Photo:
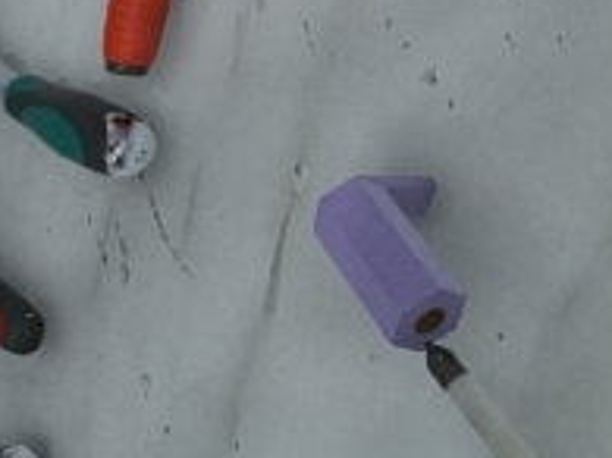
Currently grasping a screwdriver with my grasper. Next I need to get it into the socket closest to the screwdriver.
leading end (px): (426, 343)
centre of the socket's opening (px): (429, 321)
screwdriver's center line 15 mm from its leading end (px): (467, 395)
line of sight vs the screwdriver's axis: 59 degrees
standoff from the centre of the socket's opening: 2 mm
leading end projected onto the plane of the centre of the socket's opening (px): (422, 337)

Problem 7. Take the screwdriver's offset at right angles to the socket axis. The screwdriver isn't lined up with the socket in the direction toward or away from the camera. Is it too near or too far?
Too far

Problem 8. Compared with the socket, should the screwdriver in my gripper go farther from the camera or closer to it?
It should go closer to the camera.

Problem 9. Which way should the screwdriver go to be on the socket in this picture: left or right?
right

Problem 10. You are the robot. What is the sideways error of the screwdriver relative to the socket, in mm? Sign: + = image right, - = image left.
-3 mm
